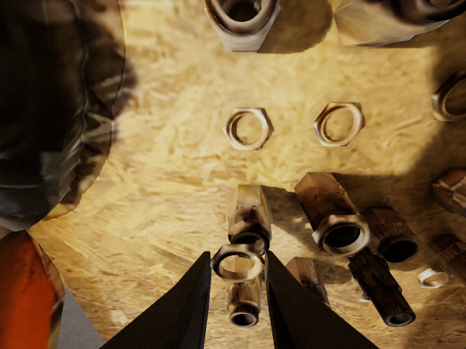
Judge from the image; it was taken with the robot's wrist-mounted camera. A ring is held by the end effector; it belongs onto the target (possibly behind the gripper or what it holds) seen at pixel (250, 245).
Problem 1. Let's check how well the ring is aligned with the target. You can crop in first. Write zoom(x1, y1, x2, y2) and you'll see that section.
zoom(190, 190, 300, 300)
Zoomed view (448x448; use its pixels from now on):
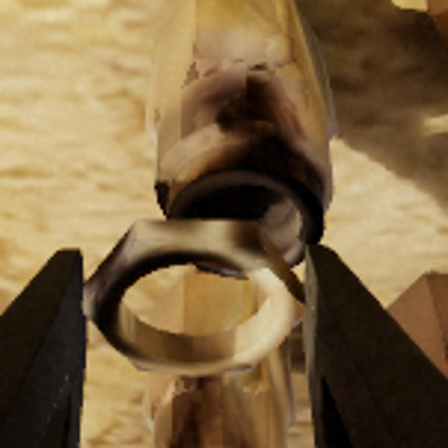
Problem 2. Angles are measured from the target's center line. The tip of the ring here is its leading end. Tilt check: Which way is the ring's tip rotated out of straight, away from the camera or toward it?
The tip is rotated 2° toward the camera.
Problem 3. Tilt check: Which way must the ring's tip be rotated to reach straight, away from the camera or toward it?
The tip must be rotated 2° away from the camera.
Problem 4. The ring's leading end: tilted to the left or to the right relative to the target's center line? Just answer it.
left
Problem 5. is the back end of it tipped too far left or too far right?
right
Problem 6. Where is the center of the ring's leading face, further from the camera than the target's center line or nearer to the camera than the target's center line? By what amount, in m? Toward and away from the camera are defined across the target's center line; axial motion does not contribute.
further, 0.004 m
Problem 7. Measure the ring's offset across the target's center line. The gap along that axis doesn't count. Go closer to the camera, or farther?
Closer.
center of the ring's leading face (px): [194, 288]
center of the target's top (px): [245, 224]
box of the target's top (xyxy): [166, 165, 325, 279]
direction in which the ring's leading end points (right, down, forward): [0.01, -0.49, 0.87]
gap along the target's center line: 0.007 m
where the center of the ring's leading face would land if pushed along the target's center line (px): [195, 246]
